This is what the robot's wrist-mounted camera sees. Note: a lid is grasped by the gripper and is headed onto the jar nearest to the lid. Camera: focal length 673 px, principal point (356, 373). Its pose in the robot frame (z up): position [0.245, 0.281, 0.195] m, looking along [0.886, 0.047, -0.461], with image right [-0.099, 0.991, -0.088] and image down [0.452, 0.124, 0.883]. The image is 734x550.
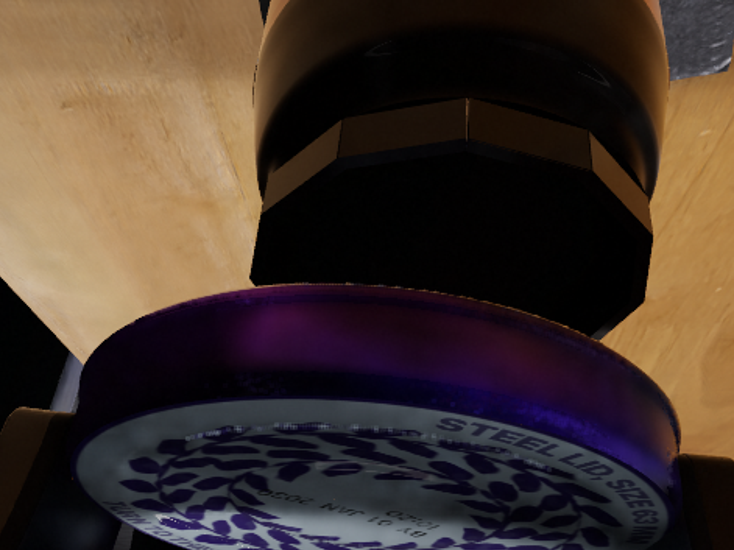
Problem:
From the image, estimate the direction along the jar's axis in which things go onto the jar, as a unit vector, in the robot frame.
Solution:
[0.00, 0.00, -1.00]
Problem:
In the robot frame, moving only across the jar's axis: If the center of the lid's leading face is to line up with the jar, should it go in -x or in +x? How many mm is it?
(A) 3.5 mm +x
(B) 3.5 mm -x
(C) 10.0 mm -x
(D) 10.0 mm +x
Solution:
D
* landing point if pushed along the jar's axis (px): (389, 242)
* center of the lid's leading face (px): (372, 449)
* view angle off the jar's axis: 55 degrees
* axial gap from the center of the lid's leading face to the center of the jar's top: 31.2 mm
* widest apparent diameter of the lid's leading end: 601 px
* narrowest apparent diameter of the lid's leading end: 246 px
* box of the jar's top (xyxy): [252, 141, 651, 380]
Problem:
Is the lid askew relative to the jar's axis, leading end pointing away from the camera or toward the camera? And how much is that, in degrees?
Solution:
away, 1 degree
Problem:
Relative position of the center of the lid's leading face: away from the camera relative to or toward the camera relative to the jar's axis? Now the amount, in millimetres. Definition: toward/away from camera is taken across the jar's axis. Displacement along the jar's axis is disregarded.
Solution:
toward, 11.3 mm
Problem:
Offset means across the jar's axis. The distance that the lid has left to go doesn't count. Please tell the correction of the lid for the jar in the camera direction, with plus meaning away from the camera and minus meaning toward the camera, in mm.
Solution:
+11.3 mm
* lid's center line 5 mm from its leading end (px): (368, 489)
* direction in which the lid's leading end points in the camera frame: [0.09, -0.87, 0.48]
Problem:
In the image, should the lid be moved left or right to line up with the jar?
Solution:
Right
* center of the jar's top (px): (443, 290)
